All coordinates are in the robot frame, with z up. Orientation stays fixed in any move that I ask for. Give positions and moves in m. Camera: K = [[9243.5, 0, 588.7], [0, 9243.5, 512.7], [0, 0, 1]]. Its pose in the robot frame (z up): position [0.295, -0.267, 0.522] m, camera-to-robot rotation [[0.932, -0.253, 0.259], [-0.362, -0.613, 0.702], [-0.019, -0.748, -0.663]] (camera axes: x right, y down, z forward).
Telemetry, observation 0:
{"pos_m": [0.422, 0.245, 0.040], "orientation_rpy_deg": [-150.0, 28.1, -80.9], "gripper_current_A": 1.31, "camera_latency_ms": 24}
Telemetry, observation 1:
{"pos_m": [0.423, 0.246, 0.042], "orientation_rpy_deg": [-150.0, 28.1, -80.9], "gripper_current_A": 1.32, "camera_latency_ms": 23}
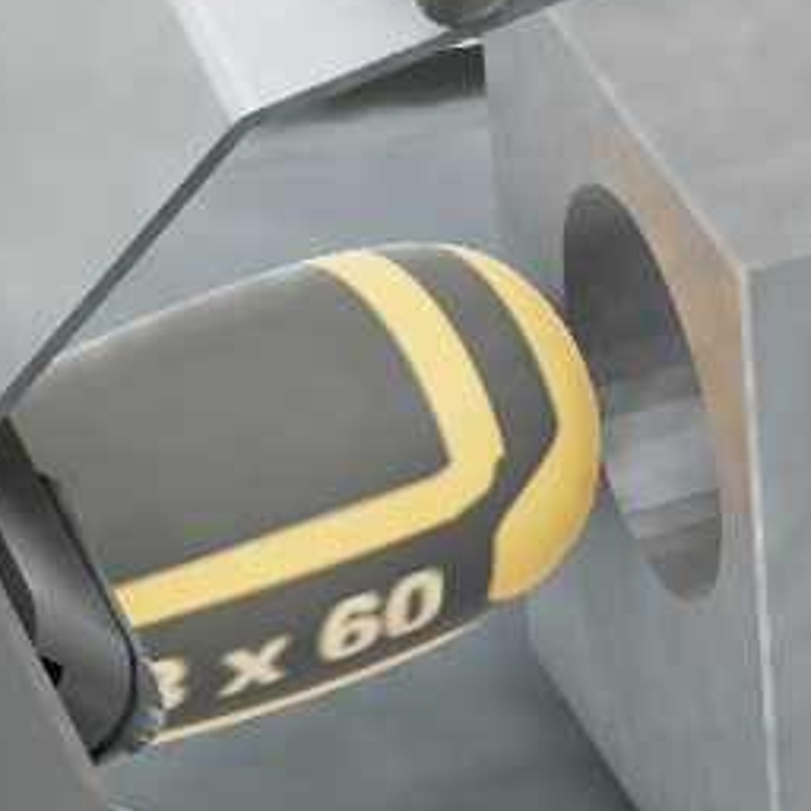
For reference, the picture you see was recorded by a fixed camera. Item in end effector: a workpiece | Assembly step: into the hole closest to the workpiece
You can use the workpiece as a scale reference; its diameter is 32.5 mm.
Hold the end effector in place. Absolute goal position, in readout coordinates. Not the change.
[0.423, 0.246, 0.042]
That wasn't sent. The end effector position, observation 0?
[0.422, 0.245, 0.040]
